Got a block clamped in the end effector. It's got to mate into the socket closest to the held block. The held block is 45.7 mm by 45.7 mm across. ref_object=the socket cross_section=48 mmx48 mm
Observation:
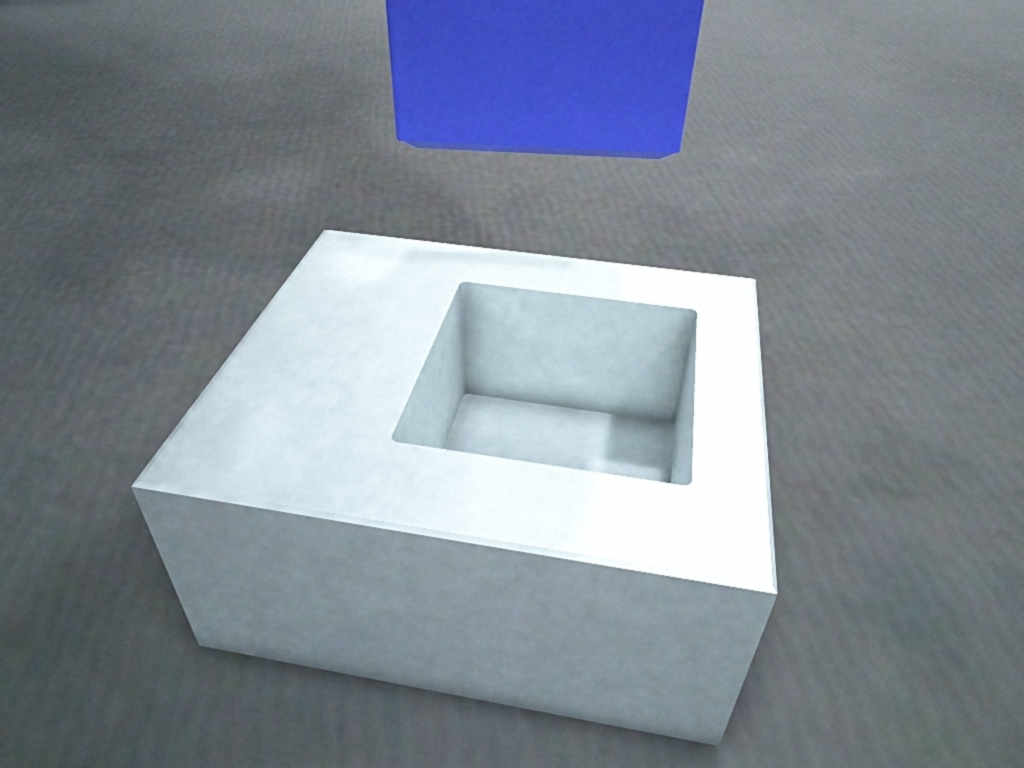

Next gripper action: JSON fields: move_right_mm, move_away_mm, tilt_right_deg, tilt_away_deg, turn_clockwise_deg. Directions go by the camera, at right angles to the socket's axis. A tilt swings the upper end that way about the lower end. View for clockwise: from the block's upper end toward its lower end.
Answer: {"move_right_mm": 5.6, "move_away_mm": -33.2, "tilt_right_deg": 0, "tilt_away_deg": 0, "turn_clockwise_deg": 7}
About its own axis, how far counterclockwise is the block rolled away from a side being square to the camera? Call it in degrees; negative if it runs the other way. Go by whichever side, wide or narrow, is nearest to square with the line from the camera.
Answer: -2
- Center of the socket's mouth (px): [559, 368]
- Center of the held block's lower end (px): [542, 104]
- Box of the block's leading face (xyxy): [399, 58, 675, 164]
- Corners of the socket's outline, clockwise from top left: [460, 281], [697, 309], [691, 486], [389, 441]
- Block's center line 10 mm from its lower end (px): [544, 48]
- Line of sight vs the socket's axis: 51°
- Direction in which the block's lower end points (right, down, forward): [-0.02, 0.76, 0.65]
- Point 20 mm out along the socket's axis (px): [565, 273]
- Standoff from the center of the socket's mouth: 35.0 mm
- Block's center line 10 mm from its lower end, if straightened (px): [544, 48]
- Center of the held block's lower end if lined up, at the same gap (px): [571, 189]
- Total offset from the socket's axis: 33.7 mm
